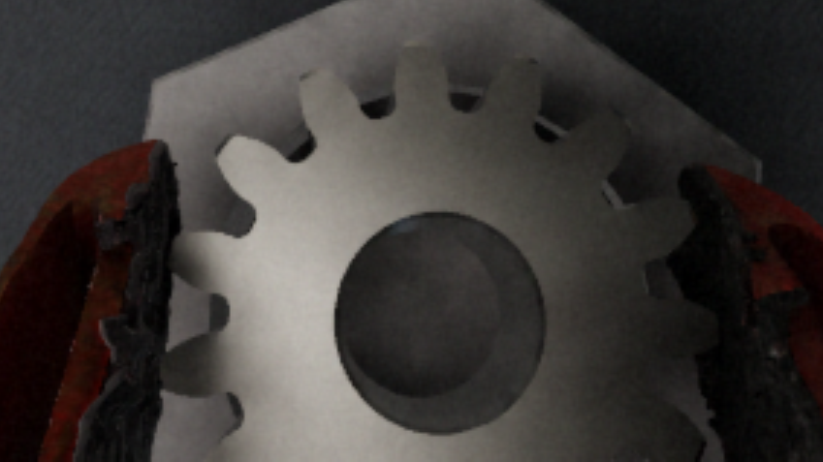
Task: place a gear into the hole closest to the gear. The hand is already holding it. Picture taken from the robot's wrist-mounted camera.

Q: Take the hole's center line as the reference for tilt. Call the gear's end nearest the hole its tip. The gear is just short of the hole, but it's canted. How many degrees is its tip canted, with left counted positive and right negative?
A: +7°
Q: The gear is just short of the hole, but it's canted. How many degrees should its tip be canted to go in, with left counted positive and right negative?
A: -7°
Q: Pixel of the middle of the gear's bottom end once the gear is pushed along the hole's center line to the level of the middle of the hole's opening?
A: (422, 307)
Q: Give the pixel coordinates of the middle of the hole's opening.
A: (426, 302)
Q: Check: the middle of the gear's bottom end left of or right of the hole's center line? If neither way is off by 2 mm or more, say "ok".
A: ok
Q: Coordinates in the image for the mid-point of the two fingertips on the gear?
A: (429, 220)
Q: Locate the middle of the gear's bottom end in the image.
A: (419, 312)
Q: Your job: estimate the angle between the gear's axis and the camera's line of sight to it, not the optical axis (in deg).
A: 4
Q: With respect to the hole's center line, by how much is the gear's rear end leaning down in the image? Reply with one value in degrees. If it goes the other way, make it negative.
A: -6
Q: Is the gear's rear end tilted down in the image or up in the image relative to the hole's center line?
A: up
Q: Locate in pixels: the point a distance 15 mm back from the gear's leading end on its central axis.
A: (430, 316)
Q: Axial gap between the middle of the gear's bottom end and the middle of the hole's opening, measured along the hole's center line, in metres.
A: Can't tell exactly when looking along the axis: roughly 0.0000 to 0.0120 m. A side view would help.
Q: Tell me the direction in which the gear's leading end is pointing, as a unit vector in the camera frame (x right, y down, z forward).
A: [-0.04, 0.29, 0.96]
